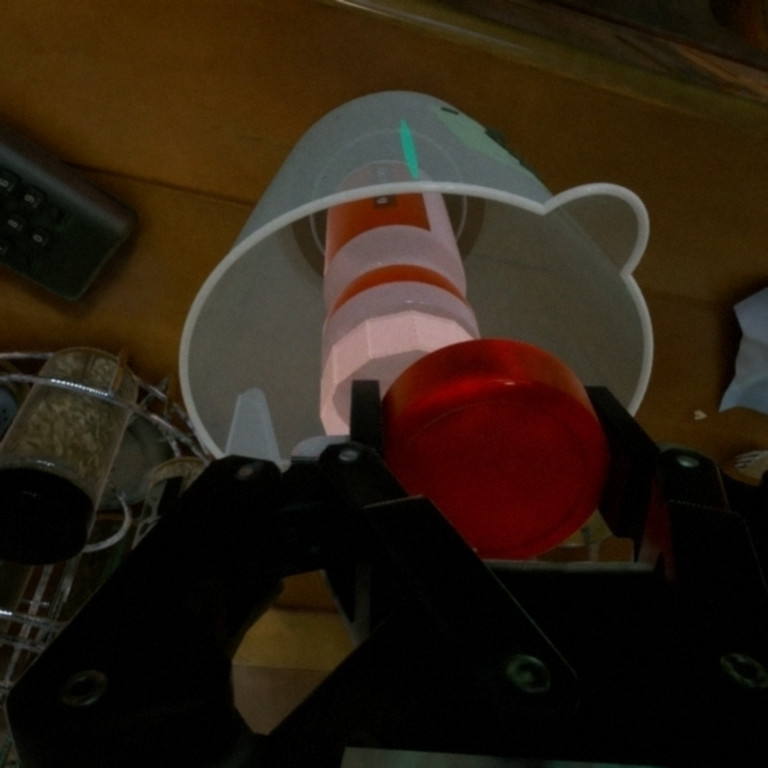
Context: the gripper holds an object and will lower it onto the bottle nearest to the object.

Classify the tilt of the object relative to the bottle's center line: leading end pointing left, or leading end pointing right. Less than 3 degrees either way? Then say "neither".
neither
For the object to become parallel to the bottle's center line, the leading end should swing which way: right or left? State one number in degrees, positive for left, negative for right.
2
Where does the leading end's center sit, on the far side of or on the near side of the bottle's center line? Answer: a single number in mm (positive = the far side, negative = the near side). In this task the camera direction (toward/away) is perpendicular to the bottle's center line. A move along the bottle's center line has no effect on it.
-1.9
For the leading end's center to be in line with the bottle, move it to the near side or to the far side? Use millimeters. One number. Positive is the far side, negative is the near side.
1.9
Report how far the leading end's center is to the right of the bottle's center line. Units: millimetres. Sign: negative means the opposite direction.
17.7
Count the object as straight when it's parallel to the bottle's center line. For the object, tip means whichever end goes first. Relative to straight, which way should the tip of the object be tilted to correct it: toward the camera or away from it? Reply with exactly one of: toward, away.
toward
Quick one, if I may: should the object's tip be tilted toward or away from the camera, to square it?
Toward
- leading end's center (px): (481, 434)
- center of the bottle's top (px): (409, 417)
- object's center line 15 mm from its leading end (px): (489, 470)
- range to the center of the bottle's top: 17.5 cm
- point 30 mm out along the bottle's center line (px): (421, 502)
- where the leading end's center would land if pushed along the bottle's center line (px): (473, 400)
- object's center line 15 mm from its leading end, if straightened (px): (493, 478)
